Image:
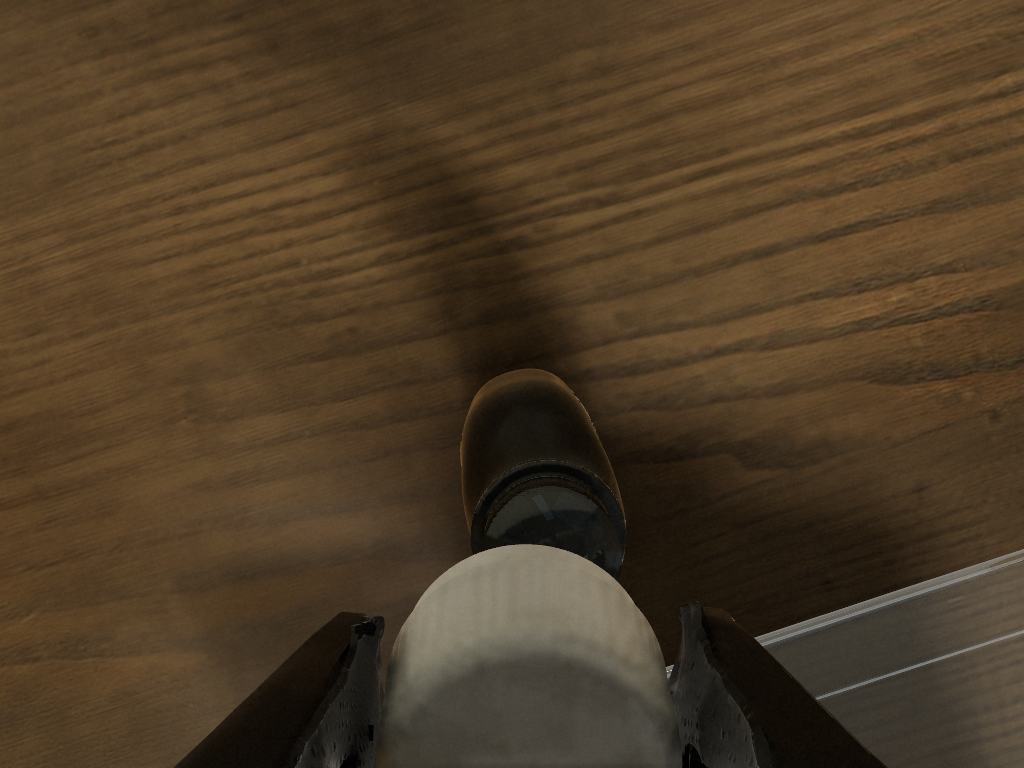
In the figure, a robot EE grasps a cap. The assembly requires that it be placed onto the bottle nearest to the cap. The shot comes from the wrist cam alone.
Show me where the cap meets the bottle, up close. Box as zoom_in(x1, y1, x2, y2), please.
zoom_in(260, 328, 700, 768)
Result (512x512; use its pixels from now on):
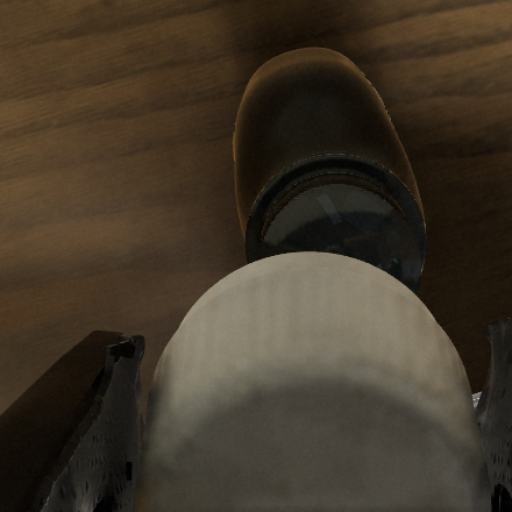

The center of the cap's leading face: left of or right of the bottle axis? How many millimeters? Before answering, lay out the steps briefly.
Leading end at [308, 383], bottle at [339, 269]
Gap along the axis ≈ 46.3 mm
Pushed straight on, it lands at [304, 258]
Its miss has a component of 33.7 px left
Scale that way ≈ 6.81 px/mm
Offset = 33.7 / 6.81 = 4.9 mm
Answer: 4.9 mm left

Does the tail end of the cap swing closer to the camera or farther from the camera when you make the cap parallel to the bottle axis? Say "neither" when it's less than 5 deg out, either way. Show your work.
If it were straight, the cap would be seen about 22° from end-on
It's seen about 30° from end-on
Its tail end leans 30 - 22 = 8° farther from the camera, so its leading end points closer to the camera
Answer: closer

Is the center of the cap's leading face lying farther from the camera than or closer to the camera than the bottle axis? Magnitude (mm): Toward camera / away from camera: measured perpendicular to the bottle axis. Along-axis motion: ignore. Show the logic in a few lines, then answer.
Leading end at [308, 383], bottle at [339, 269]
Gap along the axis ≈ 46.3 mm
Pushed straight on, it lands at [304, 258]
Its miss has a component of 14.5 px closer to the camera
Scale that way ≈ 6.68 px/mm
Offset = 14.5 / 6.68 = 2.2 mm
Answer: 2.2 mm closer
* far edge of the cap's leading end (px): [321, 509]
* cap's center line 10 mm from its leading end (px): [311, 441]
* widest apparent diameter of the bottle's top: 165 px
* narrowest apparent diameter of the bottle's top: 158 px
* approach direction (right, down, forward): [0.00, -0.08, 1.00]
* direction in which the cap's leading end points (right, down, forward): [0.00, -0.22, 0.98]
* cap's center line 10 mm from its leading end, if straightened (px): [310, 427]
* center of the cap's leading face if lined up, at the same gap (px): [359, 399]
